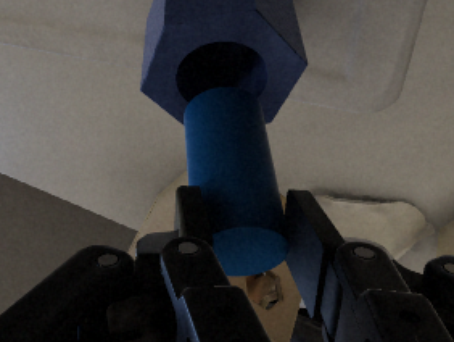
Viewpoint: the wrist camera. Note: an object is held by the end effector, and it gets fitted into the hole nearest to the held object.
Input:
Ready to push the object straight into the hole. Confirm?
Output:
Not yet. Tilt the object's rear end 2.9° left, pivoting on its leading end. Shift the object 10.3 mm toward the camera. Then guide it straight in.
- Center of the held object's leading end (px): (222, 114)
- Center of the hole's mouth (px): (221, 78)
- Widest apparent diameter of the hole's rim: 92 px
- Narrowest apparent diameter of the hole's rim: 70 px
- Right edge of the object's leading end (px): (261, 110)
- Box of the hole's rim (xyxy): [175, 41, 267, 112]
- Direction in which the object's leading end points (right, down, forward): [-0.02, -0.73, 0.68]
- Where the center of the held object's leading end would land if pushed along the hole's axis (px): (221, 99)
